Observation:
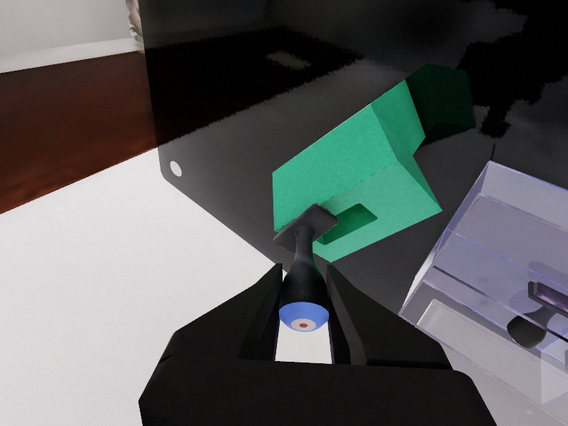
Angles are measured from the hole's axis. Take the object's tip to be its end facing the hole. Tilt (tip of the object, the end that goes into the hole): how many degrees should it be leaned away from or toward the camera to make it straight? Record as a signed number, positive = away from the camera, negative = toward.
-8.7°

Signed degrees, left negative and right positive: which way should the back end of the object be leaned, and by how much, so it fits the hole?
+5.1°

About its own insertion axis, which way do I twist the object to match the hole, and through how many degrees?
Clockwise, through 10.8 degrees.

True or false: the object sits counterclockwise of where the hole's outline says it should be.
True.

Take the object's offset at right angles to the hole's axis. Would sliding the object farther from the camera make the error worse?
No

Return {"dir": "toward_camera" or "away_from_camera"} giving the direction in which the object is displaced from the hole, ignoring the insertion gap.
{"dir": "toward_camera"}

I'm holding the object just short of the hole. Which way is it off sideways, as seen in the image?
Left.
